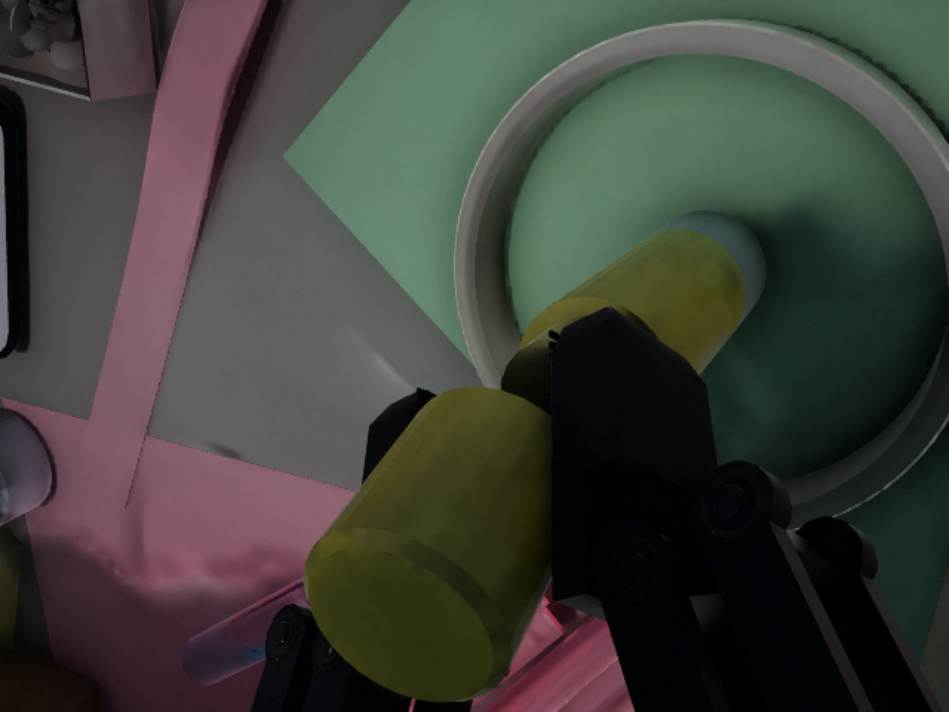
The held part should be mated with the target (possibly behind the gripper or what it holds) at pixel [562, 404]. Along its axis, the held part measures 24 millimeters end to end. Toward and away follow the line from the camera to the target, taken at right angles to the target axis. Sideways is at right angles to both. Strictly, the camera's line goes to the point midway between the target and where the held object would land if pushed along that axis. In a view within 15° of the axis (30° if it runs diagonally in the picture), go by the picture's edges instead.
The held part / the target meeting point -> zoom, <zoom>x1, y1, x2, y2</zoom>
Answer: <zoom>290, 270, 700, 680</zoom>
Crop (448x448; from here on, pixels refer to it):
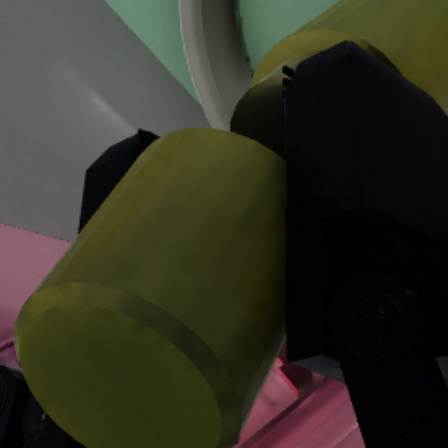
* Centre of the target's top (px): (297, 147)
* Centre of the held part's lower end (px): (225, 216)
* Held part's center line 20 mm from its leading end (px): (138, 357)
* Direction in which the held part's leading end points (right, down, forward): [0.39, -0.51, 0.77]
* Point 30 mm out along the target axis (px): (160, 276)
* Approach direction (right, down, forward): [0.46, -0.32, 0.83]
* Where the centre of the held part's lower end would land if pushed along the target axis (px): (279, 165)

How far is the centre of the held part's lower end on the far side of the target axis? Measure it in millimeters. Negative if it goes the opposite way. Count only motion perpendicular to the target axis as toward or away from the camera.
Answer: 3.3

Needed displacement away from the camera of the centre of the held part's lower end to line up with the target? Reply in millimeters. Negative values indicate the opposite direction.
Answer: -3.3

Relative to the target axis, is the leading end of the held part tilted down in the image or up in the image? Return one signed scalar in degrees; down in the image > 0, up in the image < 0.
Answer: -10
